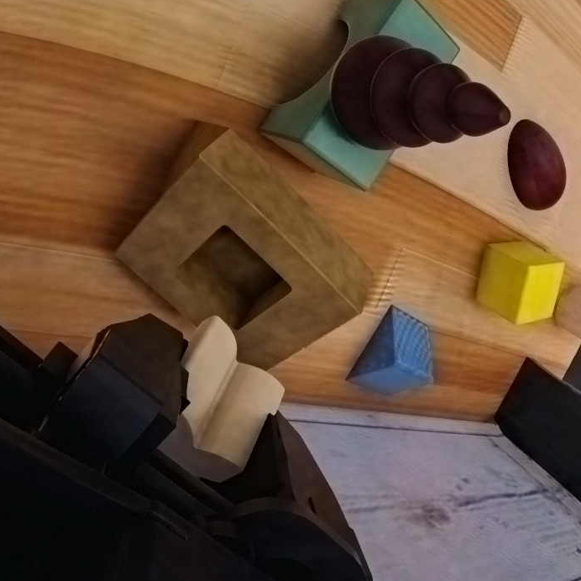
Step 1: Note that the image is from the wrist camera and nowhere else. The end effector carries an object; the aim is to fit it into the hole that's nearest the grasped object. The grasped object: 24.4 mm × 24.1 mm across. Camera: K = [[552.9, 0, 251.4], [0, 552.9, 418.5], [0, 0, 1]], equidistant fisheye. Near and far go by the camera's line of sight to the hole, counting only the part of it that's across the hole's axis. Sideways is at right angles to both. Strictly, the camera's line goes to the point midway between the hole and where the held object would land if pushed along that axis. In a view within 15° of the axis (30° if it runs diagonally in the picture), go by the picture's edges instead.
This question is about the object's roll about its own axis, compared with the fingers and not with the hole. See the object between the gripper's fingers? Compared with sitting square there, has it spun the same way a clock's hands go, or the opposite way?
It has spun the same way as a clock's hands, by 8°.
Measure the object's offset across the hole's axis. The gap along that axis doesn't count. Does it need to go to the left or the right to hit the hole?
left
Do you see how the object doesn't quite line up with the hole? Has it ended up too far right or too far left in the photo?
It's ended up too far right.
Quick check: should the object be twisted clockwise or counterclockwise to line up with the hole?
counterclockwise
